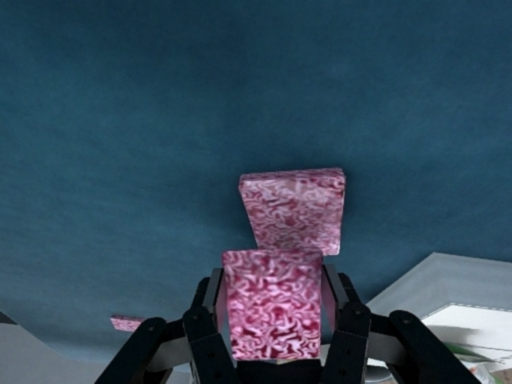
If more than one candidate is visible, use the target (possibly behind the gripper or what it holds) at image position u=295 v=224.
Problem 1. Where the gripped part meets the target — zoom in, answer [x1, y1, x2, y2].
[180, 100, 450, 370]
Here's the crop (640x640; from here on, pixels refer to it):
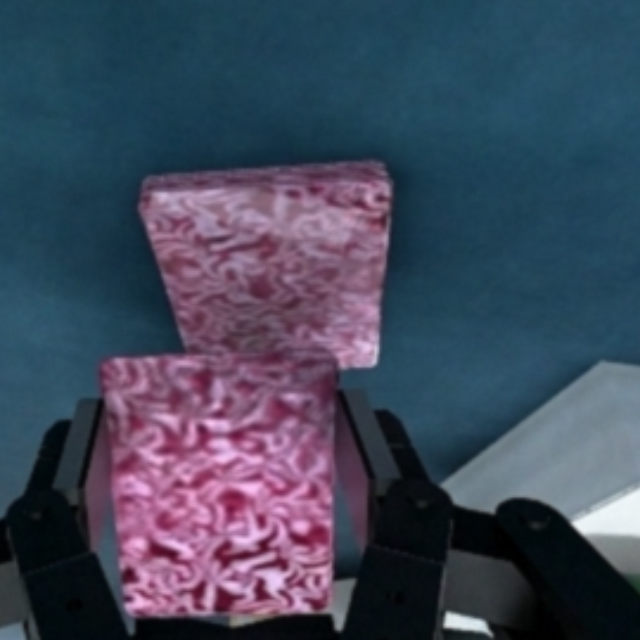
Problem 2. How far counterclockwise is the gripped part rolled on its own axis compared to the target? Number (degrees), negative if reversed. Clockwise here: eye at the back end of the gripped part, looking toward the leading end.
-4
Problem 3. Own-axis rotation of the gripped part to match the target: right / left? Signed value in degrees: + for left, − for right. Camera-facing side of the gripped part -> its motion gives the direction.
4
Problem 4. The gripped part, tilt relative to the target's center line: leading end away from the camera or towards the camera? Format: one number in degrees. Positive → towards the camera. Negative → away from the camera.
-28
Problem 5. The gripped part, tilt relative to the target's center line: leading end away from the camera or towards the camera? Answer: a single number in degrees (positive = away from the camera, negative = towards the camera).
28
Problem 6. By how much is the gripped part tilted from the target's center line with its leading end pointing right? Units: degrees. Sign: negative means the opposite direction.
-4
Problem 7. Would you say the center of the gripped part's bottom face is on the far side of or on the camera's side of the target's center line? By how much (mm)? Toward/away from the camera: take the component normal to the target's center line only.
Far side, 28.8 mm
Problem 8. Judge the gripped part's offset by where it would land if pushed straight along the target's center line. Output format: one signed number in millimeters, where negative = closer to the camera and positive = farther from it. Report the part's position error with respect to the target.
28.8
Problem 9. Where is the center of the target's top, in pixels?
(274, 294)
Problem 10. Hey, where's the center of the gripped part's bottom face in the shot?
(225, 490)
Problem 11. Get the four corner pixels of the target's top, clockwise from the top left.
(134, 192), (397, 177), (377, 370), (191, 373)
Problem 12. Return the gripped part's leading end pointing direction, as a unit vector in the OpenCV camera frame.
[0.01, -0.39, 0.92]
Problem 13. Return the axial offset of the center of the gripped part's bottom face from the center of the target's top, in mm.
43.2 mm
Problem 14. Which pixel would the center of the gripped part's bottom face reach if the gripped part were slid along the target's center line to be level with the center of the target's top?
(228, 346)
